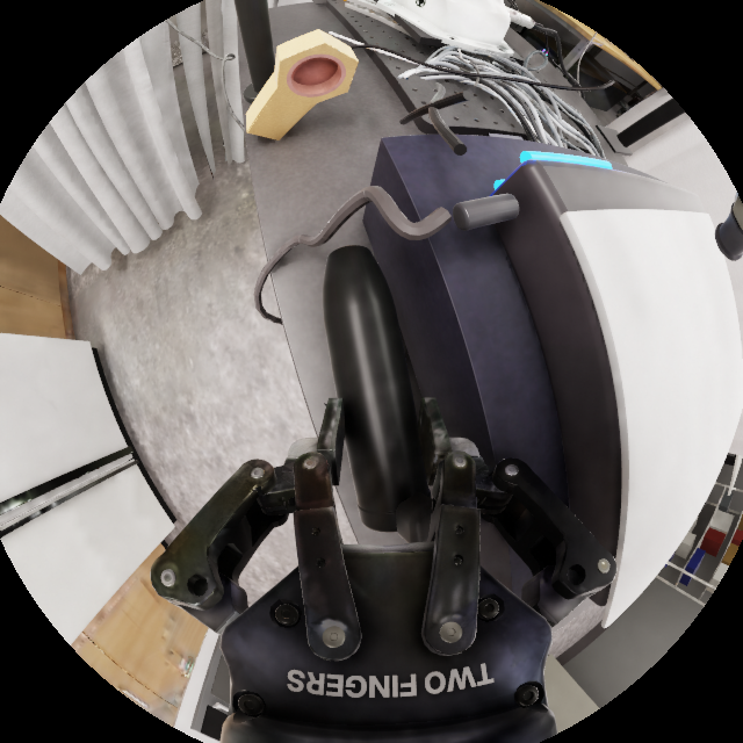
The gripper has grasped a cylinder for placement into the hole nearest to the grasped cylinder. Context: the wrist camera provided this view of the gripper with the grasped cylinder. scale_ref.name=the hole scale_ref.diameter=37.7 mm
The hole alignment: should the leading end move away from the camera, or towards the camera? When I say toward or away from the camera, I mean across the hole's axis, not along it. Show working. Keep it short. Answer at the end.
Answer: Leading end at x=348, y=254, hole at x=316, y=76
Gap along the axis ≈ 152.4 mm
Pushed straight in, it lands at x=307, y=96
Its miss has a component of 17.0 px away from the camera
Scale that way ≈ 0.91 px/mm
Offset = 17.0 / 0.91 = 18.7 mm
Final answer: Towards

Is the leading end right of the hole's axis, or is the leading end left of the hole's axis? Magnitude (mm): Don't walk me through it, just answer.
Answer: Left, 10.6 mm

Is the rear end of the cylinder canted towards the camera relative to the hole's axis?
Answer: Yes

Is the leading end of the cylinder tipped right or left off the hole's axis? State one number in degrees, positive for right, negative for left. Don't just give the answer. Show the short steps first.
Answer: Leading end at x=348, y=254
50 mm back along its center line: x=363, y=338
If it were straight, that would be at x=369, y=338
The difference has a component of 5.2 px left
At about 1.86 px/mm, that's 5.2 / 1.86 = 2.8 mm
Its rear end leans asin(2.8 / 50) = 3° that way, so its leading end points right
Final answer: 3
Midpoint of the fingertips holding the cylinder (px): x=381, y=413
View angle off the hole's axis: 33°
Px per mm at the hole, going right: 1.4
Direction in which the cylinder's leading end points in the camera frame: [-0.18, -0.98, 0.05]
